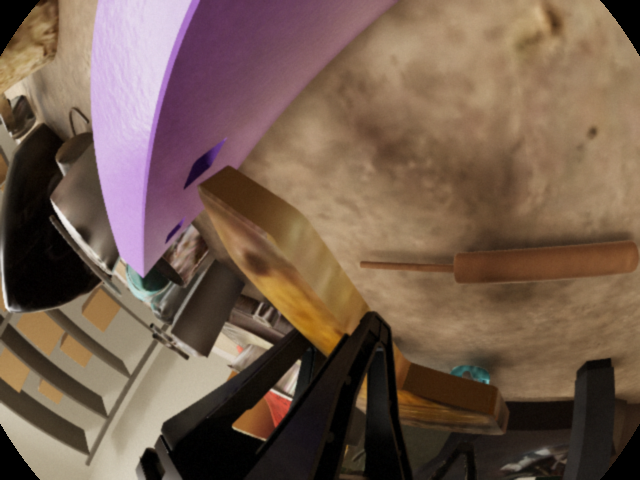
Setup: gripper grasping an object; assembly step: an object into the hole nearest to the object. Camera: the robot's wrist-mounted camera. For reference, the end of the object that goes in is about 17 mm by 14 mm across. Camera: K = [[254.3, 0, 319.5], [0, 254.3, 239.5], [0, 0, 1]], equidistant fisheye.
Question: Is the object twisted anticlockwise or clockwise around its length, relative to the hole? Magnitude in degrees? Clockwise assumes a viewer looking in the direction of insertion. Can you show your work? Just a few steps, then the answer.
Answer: Across its leading end, its midline runs from [195, 186] to [226, 165]
Matched to the hole, that would run from [195, 186] to [226, 165]
So it's rolled about 0°
So: 0 degrees
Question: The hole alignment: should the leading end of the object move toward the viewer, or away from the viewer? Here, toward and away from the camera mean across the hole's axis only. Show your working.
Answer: Leading end at [211, 175], hole at [203, 164]
Gap along the axis ≈ 5.3 mm
Pushed straight in, it lands at [200, 164]
Its miss has a component of 2.6 px toward the viewer
Scale that way ≈ 0.65 px/mm
Offset = 2.6 / 0.65 = 4.0 mm
So: away
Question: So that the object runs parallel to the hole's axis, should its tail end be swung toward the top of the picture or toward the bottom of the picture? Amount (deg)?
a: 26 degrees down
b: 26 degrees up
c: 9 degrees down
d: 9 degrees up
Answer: d
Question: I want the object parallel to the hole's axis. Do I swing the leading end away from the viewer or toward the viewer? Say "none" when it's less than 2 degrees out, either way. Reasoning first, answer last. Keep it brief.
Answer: If it were straight, the object would be seen about 81° from end-on
It's seen about 81° from end-on
Its tail end leans 81 - 81 = 0°
So: none
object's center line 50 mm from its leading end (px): [306, 290]
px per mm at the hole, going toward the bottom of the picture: 3.1
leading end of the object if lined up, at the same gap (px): [214, 175]
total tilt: 9 degrees
